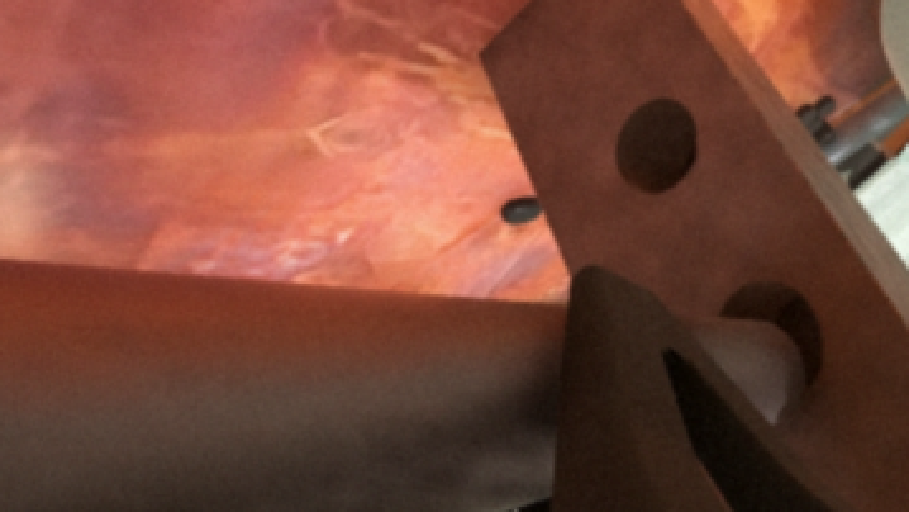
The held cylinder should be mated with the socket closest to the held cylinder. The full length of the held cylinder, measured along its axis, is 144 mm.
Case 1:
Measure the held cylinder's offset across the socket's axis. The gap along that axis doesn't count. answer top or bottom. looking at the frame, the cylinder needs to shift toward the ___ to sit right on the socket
top
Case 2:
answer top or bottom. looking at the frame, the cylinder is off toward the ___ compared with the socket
bottom
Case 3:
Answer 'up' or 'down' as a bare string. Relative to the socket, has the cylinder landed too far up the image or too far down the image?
down
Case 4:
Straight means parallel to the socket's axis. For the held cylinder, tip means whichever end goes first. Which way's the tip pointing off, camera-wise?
Away from the camera.
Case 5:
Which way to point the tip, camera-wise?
Toward the camera.
